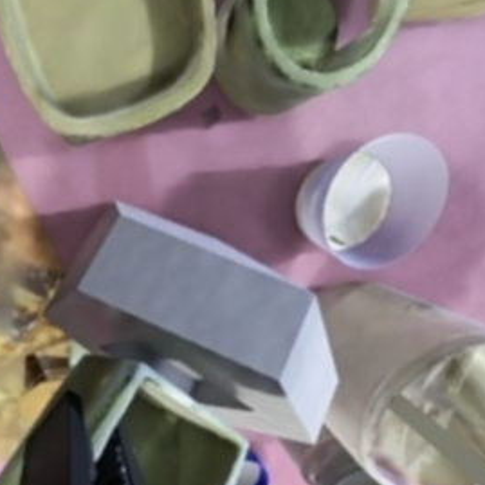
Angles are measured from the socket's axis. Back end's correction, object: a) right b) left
a
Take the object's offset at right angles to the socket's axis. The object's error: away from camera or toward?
Toward the camera.
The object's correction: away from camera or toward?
Away from the camera.
